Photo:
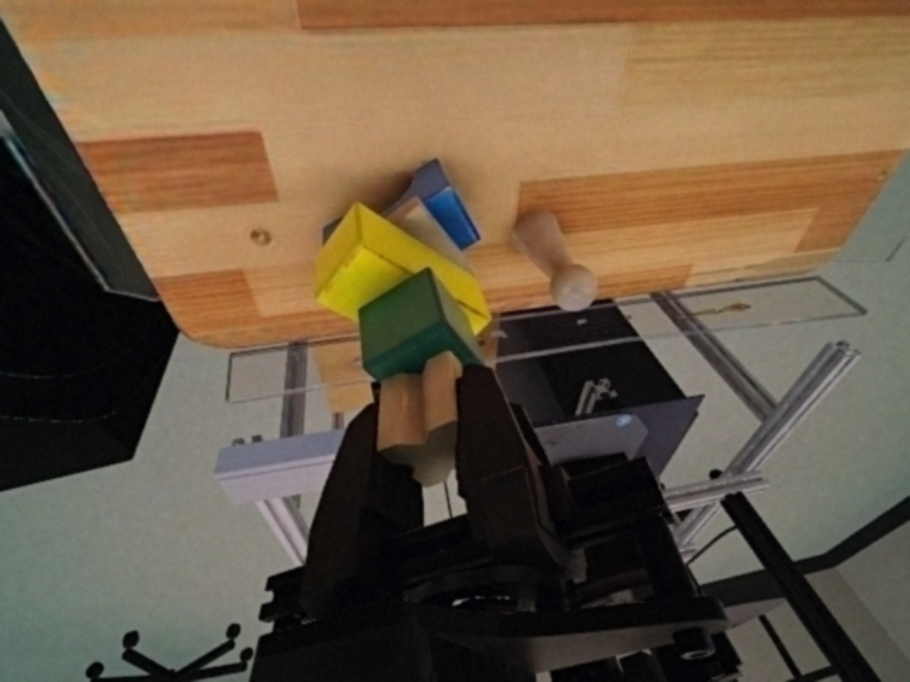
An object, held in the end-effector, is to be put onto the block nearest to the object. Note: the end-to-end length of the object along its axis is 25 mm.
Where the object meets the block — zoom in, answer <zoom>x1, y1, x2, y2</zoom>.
<zoom>290, 240, 560, 510</zoom>
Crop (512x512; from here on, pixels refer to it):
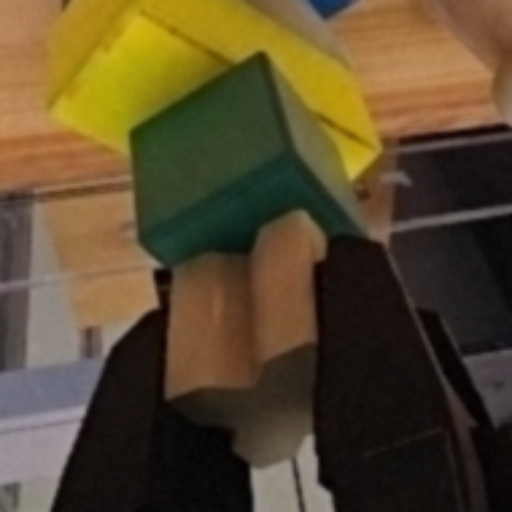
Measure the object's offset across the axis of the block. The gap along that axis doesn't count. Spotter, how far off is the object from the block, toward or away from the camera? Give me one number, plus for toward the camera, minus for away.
-4 mm
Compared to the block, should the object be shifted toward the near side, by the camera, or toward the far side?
Toward the near side, 4 mm.
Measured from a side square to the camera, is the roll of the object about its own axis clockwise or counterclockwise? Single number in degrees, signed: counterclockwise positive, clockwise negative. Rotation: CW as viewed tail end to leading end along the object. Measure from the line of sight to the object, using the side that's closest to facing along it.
31
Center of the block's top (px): (262, 250)
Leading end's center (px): (276, 280)
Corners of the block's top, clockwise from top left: (134, 246), (295, 153), (378, 253), (234, 330)
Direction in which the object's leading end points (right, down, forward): [-0.06, -0.69, 0.72]
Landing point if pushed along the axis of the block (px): (272, 265)
